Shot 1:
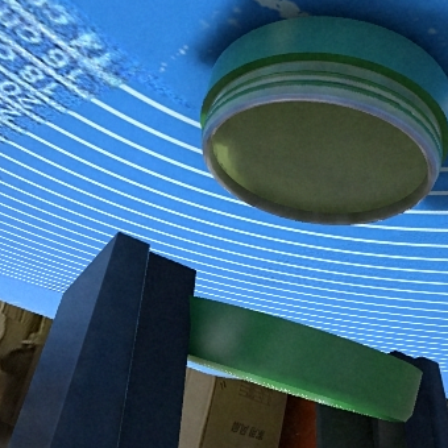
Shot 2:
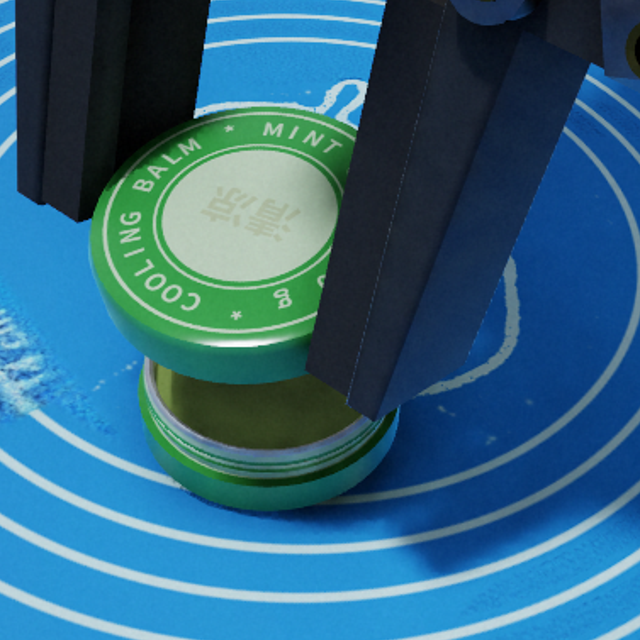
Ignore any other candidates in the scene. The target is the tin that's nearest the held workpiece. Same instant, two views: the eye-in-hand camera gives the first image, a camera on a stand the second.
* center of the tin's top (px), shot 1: (313, 174)
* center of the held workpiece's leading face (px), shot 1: (282, 334)
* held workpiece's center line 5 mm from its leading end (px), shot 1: (273, 362)
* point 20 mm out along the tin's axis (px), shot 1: (294, 279)
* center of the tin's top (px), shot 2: (270, 358)
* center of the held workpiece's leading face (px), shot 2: (259, 254)
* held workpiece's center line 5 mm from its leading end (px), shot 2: (254, 232)
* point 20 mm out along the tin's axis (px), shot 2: (267, 271)
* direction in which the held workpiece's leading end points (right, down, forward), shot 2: [0.00, 0.55, 0.83]
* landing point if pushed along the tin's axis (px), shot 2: (264, 381)
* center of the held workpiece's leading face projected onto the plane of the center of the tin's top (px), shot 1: (308, 188)
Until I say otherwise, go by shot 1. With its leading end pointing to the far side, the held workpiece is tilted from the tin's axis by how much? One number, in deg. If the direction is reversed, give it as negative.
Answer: -7.6
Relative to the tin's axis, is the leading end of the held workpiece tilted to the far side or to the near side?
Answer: near side
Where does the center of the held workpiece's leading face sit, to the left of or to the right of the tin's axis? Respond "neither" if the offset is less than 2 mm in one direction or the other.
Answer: neither
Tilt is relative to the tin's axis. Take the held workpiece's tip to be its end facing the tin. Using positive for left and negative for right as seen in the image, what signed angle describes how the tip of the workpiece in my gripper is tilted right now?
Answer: -5.9°
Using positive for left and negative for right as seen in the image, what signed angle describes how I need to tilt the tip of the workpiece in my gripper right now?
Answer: 5.9°
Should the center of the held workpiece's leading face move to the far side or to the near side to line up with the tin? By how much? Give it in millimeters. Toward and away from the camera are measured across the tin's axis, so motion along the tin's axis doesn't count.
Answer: near side, 5.2 mm
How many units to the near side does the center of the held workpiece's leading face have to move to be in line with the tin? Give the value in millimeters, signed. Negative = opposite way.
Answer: 5.2
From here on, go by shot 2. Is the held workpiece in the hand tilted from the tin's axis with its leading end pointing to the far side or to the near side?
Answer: far side
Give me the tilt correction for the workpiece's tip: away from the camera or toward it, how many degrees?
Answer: Toward the camera, 6.8°
